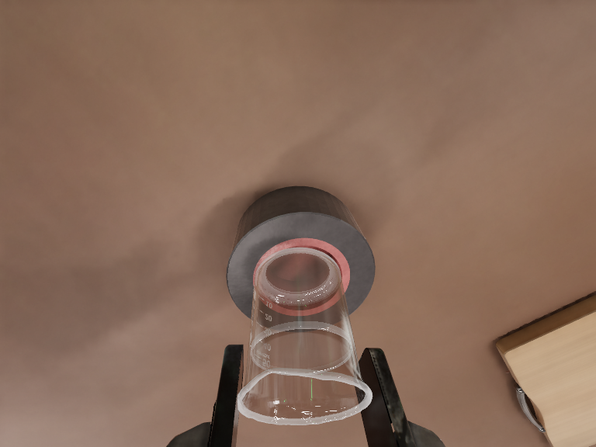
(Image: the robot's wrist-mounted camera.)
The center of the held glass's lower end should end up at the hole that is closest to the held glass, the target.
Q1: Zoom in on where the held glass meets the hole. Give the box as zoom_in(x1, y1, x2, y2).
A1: zoom_in(140, 130, 440, 430)
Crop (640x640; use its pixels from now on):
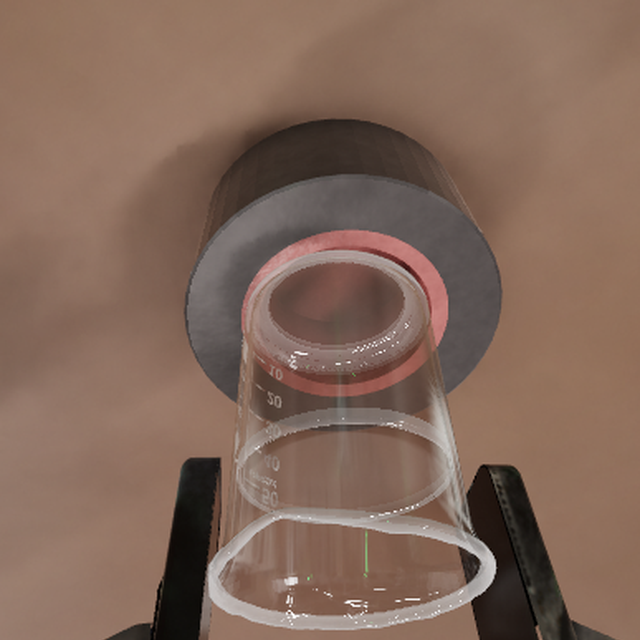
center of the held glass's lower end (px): (337, 303)
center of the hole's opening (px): (345, 319)
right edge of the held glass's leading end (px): (419, 296)
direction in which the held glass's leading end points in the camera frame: [-0.04, -0.65, 0.76]
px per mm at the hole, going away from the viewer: 3.1
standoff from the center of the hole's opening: 4.4 mm
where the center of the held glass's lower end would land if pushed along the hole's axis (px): (335, 292)
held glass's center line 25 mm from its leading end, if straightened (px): (345, 377)
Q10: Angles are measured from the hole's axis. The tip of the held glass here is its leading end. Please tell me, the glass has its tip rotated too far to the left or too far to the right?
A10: Too far to the right.
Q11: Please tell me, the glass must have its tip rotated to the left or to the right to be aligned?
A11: To the left.
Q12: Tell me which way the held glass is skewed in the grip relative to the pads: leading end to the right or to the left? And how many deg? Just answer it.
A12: right, 1°
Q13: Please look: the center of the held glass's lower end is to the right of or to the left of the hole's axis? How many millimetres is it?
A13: left, 1.7 mm
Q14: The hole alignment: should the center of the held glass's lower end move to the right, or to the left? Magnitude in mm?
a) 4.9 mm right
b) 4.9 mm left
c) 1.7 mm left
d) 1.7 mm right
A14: d
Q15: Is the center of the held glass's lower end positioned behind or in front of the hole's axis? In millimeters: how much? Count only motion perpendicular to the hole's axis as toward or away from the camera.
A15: in front, 8.8 mm
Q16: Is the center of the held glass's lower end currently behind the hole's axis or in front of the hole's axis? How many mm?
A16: in front, 8.8 mm
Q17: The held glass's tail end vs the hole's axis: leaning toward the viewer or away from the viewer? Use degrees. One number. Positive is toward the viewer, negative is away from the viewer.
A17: -13
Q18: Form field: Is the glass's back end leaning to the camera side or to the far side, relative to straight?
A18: The back end leans 13° to the far side.
